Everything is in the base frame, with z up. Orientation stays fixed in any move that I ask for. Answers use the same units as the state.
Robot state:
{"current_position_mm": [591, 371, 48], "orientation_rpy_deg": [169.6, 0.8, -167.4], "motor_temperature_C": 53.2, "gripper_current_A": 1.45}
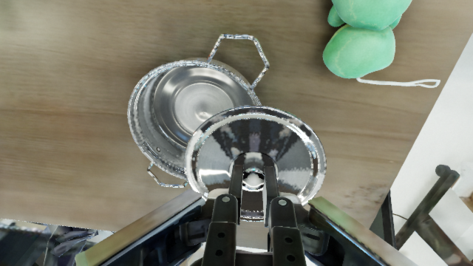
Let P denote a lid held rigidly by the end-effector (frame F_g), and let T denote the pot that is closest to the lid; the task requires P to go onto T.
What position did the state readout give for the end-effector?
[591, 371, 48]
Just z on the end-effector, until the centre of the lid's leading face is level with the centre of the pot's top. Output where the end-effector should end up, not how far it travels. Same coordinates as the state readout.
[591, 371, 36]
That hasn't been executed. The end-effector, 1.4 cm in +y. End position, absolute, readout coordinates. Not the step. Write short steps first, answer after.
Now at [591, 371, 48]
Move by [0, 14, 0]
x: 591 + 0 = 591
y: 371 + 14 = 385
z: 48 + 0 = 48
=> [591, 385, 48]
